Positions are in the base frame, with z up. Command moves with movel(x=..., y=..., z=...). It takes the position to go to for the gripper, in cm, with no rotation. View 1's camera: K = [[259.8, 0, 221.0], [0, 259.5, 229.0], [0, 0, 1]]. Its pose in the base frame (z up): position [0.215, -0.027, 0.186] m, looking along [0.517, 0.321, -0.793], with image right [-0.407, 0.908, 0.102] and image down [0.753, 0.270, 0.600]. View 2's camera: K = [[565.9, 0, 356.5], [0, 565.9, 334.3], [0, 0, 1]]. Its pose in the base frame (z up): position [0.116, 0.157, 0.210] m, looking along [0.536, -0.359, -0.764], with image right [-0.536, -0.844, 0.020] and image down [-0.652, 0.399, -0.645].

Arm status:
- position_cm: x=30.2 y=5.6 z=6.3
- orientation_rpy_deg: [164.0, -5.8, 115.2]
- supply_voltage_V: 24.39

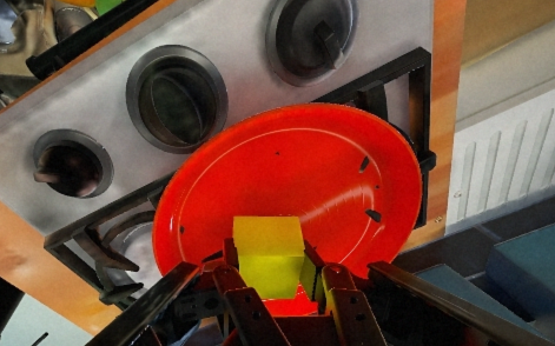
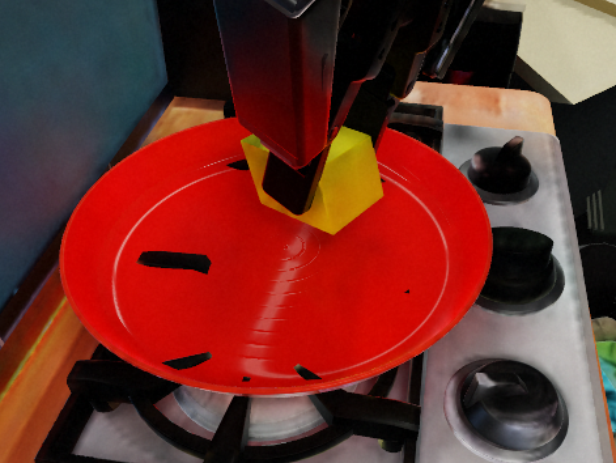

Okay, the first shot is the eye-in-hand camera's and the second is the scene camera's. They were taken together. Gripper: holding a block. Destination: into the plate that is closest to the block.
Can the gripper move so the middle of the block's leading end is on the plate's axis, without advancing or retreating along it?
movel(x=30.3, y=7.7, z=6.3)
